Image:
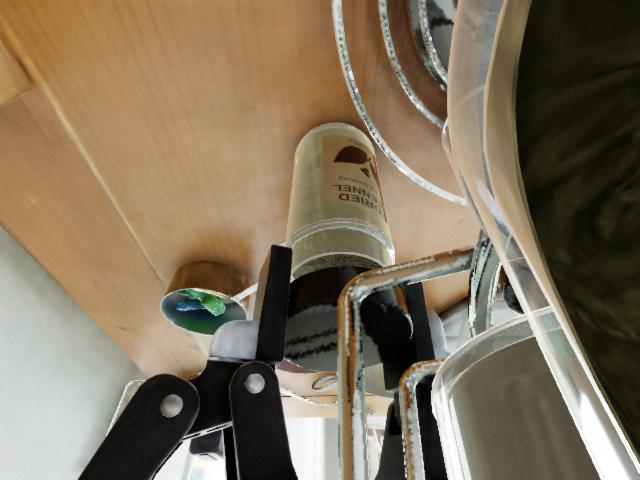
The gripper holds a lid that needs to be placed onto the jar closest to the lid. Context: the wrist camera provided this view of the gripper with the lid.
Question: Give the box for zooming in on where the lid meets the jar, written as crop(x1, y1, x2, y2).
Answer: crop(210, 190, 420, 400)
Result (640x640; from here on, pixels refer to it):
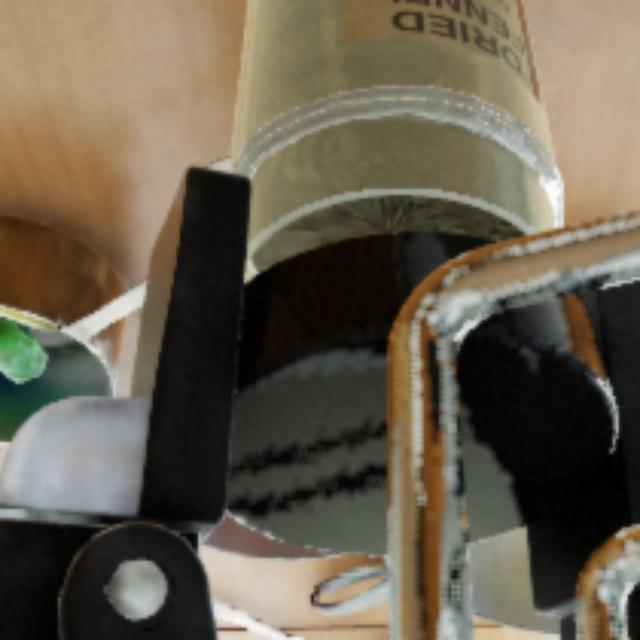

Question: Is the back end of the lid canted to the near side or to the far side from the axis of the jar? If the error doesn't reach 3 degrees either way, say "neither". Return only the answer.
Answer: neither

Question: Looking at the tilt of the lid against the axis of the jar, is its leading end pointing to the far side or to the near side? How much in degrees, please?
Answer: Far side, 1.3 degrees
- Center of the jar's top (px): [395, 302]
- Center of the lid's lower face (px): [395, 362]
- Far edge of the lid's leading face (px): [400, 464]
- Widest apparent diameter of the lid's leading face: 398 px
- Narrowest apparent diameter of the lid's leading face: 233 px
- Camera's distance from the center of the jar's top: 12.6 cm
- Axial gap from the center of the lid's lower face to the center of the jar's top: 8.3 mm
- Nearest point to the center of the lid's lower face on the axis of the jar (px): [398, 361]
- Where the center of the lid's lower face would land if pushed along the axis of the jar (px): [393, 303]
